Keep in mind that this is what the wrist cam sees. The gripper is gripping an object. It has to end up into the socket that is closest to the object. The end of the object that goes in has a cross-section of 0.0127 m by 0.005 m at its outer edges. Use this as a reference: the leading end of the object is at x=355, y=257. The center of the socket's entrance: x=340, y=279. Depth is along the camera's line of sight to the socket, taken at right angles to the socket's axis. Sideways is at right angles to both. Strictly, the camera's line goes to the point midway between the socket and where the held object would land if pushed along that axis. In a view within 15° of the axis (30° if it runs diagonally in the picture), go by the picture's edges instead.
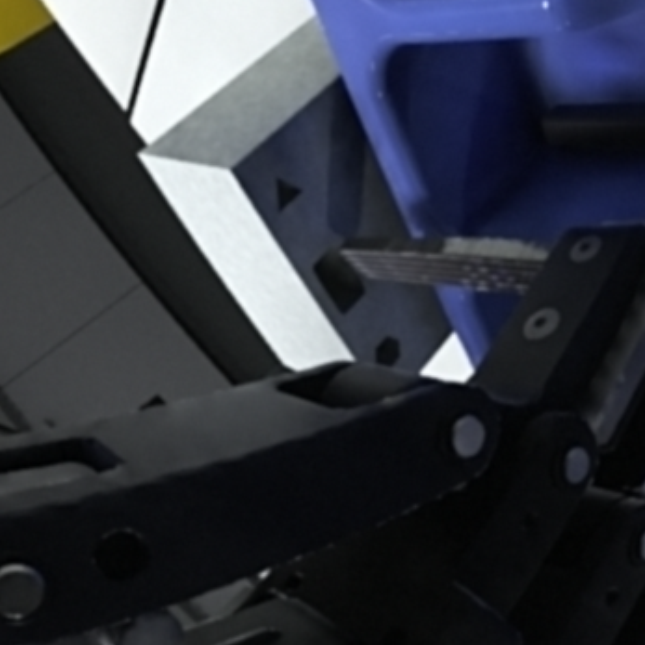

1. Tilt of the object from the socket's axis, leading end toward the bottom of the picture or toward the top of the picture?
down
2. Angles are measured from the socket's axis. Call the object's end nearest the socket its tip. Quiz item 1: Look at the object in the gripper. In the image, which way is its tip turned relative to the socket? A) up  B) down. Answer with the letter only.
B
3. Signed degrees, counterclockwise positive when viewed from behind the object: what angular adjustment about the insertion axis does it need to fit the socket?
-10.4
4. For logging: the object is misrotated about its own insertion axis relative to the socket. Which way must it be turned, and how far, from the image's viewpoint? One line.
clockwise 10.4 degrees
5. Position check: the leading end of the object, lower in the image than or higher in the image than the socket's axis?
higher
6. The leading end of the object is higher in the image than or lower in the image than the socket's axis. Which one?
higher
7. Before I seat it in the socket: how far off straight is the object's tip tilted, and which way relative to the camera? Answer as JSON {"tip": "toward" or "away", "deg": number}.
{"tip": "away", "deg": 8.4}
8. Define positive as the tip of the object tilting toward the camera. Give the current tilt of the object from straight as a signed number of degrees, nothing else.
-8.4
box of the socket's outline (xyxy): [312, 244, 365, 314]
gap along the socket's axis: 7 mm
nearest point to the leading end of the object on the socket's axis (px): x=357, y=284
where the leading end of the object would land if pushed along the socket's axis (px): x=338, y=253
